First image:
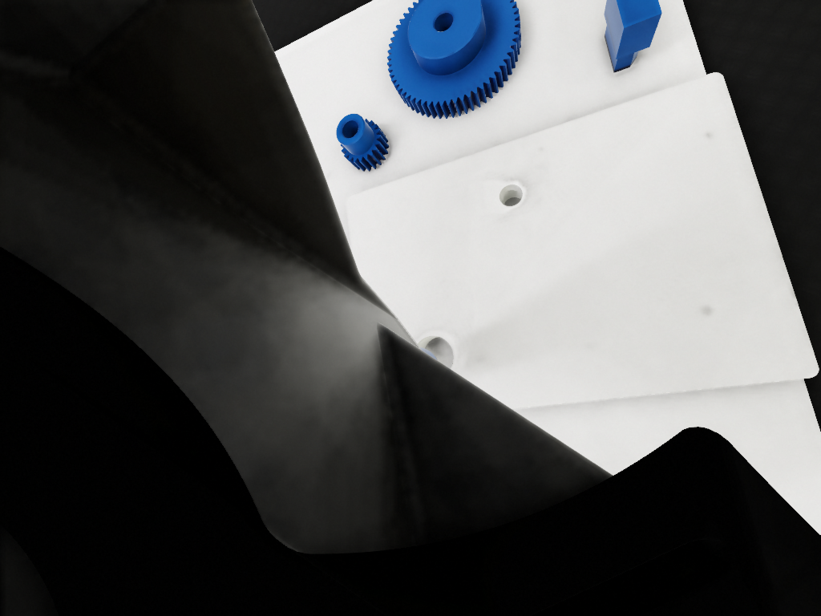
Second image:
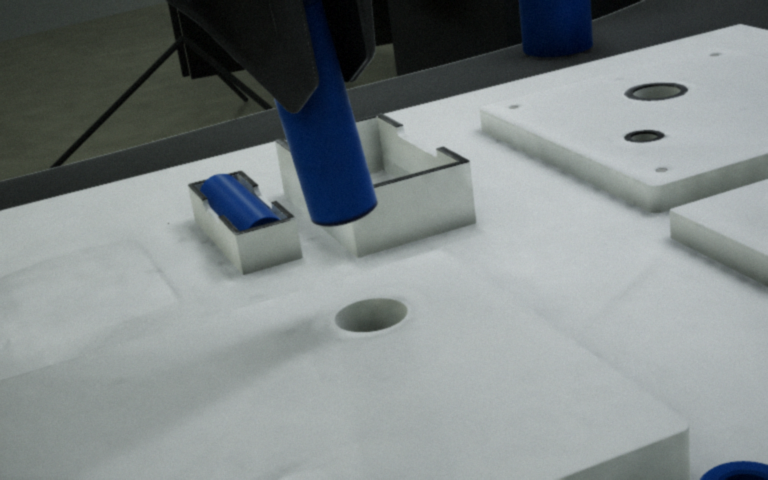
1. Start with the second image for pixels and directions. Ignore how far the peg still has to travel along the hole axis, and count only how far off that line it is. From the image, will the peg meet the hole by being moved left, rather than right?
No
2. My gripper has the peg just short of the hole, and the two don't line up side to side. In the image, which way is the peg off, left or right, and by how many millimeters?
Left, 2.5 mm
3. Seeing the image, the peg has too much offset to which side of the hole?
The left
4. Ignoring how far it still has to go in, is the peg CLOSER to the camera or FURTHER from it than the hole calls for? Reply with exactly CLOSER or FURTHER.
FURTHER
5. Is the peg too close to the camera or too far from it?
Too far
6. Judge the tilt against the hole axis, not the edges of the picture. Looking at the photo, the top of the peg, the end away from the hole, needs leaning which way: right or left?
right
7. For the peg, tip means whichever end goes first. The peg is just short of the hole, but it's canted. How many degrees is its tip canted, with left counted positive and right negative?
-7°
